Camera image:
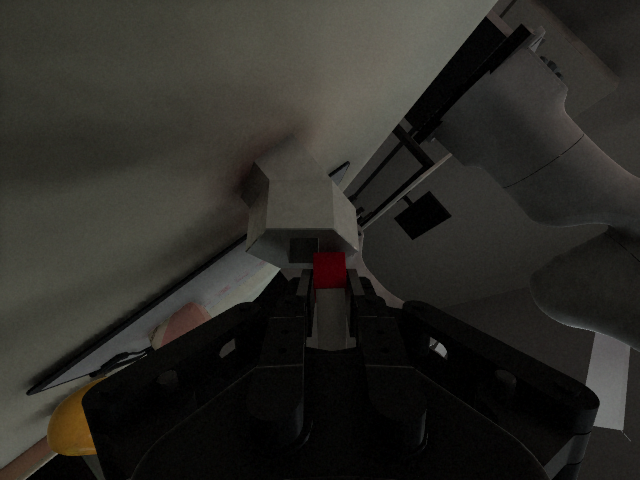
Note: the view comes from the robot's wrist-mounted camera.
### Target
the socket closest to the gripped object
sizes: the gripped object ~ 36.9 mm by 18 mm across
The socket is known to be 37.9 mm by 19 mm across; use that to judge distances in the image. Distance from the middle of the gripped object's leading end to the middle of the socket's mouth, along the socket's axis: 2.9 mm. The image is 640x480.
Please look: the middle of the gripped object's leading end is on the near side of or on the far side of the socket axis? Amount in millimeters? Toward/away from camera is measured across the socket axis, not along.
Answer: 12 mm to the far side

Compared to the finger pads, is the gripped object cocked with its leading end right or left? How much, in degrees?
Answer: 1° left

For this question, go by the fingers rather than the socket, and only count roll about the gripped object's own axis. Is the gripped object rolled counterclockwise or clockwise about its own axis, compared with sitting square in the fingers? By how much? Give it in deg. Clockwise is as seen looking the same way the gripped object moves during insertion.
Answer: 1° clockwise

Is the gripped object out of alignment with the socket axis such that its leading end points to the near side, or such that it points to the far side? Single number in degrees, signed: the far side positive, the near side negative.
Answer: 1

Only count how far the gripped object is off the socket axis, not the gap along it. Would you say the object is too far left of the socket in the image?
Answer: No

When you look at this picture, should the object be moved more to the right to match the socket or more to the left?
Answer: left

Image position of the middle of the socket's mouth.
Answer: (302, 252)

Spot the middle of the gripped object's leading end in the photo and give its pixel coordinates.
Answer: (328, 263)

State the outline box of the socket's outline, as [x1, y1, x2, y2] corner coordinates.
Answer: [282, 237, 319, 263]

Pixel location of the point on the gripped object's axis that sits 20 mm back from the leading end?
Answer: (329, 295)

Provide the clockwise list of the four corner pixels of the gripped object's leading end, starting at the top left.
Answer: (312, 252), (345, 251), (341, 272), (314, 273)

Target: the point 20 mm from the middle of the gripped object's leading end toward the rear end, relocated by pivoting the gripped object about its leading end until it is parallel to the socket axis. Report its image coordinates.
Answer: (329, 295)

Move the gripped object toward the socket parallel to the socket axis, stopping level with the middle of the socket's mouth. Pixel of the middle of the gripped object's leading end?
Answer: (328, 259)

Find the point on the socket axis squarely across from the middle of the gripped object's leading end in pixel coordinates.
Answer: (302, 256)
